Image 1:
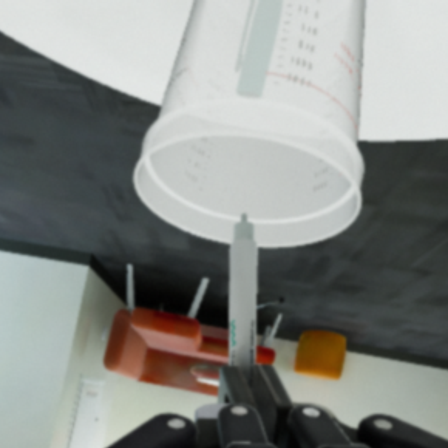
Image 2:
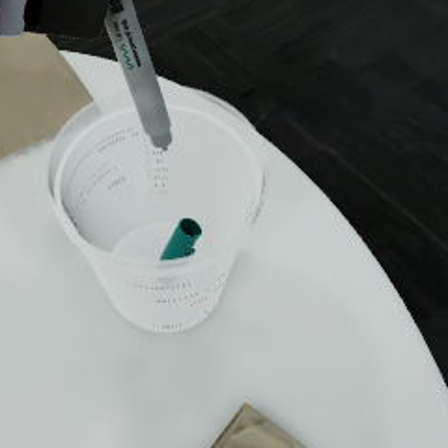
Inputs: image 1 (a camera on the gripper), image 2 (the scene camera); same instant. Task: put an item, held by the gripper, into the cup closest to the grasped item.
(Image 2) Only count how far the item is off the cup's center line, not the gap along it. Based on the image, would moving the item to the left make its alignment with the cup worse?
No
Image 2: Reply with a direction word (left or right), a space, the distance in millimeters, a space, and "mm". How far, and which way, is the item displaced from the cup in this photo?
right 5.6 mm
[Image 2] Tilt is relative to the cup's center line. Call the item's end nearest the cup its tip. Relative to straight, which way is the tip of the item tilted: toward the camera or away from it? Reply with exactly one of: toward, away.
toward
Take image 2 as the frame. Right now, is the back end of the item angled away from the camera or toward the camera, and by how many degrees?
Away from the camera, 4.1 degrees
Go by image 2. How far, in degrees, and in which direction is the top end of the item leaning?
10.6° to the left
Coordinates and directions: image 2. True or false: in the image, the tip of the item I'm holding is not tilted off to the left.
True
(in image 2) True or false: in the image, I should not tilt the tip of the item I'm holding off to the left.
False
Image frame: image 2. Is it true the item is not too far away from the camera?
No
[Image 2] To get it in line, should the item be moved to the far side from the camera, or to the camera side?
To the camera side, 4.8 mm.
